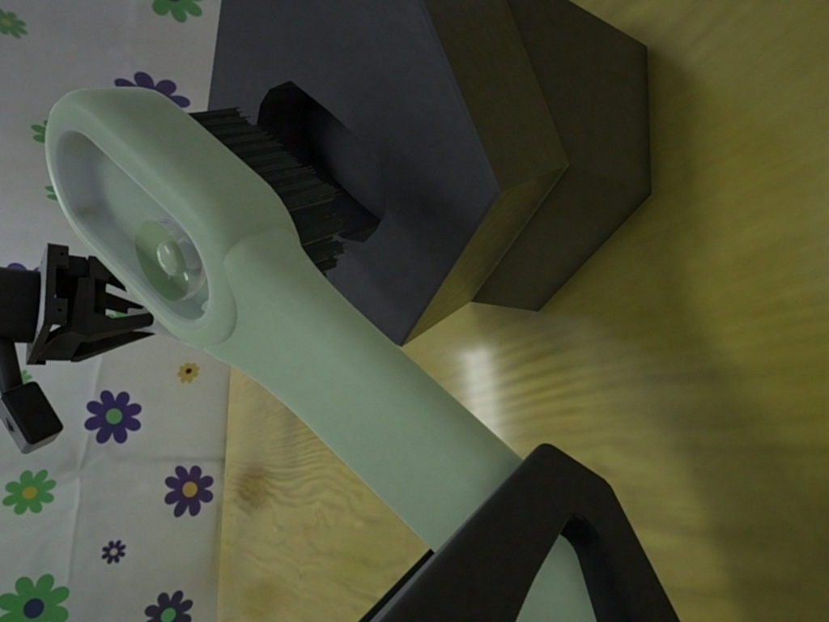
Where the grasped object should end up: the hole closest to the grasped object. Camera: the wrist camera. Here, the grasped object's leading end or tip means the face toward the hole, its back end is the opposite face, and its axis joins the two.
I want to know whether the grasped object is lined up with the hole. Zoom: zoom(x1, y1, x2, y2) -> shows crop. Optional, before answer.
zoom(30, 0, 490, 460)
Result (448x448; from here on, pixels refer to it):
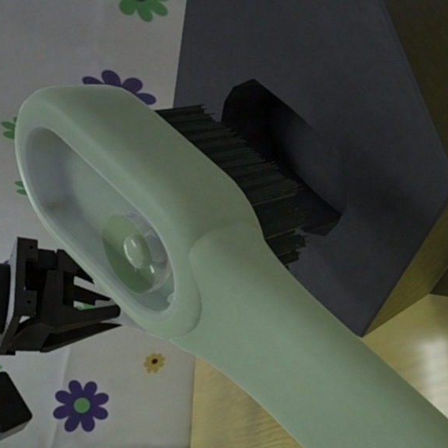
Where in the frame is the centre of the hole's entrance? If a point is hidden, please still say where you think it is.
(279, 158)
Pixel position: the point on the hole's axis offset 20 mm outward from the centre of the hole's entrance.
(227, 169)
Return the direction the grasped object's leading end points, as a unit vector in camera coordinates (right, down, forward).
[0.54, -0.36, 0.76]
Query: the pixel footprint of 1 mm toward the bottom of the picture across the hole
3.3
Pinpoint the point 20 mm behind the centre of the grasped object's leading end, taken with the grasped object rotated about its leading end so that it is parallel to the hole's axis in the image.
(173, 204)
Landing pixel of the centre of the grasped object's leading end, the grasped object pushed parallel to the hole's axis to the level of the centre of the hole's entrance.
(297, 173)
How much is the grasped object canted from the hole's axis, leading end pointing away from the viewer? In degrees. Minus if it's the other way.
+5
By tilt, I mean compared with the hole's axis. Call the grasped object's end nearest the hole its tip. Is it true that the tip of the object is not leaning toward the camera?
Yes
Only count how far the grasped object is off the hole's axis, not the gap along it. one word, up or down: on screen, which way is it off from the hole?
down
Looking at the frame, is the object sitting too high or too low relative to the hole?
Too low
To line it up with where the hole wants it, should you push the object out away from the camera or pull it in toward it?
Push out
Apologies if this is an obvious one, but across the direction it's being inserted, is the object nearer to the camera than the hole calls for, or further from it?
nearer
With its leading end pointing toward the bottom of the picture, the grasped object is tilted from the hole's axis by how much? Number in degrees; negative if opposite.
0
